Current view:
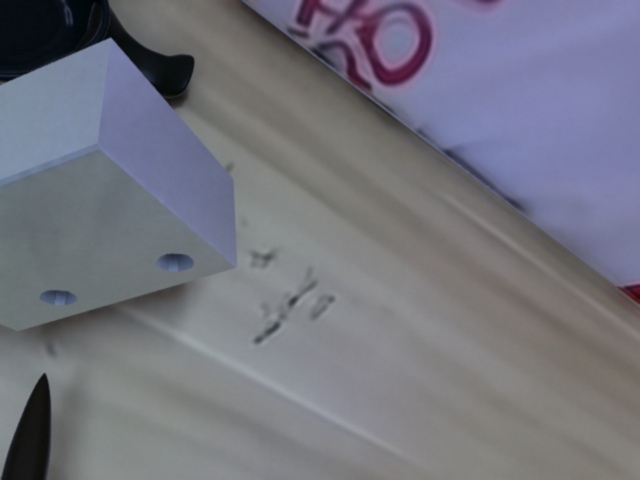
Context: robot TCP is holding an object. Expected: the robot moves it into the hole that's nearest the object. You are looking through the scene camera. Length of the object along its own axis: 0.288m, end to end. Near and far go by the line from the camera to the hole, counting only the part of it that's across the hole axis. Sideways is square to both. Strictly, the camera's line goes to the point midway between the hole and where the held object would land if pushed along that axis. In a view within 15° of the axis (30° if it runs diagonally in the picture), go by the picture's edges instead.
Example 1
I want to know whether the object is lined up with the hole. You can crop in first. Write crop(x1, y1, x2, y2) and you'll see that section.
crop(0, 190, 220, 410)
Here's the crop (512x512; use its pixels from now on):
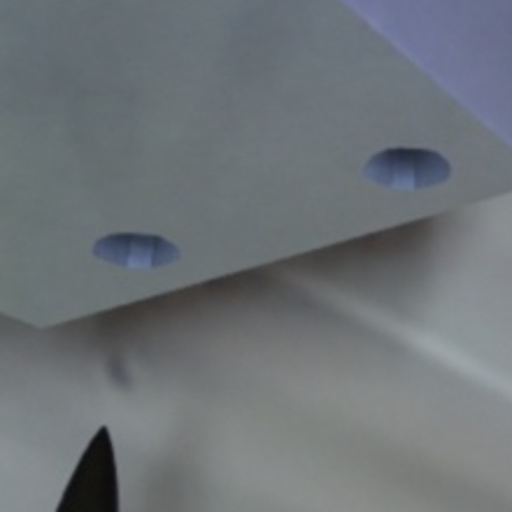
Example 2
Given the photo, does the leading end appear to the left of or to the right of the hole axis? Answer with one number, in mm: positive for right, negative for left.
-1
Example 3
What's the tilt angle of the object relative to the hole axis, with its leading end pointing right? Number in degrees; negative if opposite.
2
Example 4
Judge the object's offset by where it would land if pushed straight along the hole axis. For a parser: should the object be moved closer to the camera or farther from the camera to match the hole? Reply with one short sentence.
It should be moved closer to the camera.
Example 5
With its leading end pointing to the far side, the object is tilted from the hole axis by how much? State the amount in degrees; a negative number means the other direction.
1
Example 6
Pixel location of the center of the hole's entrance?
x=136, y=250
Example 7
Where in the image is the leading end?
x=104, y=427
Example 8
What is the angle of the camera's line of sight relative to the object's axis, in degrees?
71
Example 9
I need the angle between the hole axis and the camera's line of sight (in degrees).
65
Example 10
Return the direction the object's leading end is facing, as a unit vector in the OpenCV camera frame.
[-0.09, -0.84, 0.54]
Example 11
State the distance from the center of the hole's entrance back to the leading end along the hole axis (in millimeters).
18
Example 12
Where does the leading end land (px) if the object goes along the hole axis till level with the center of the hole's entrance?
x=129, y=261
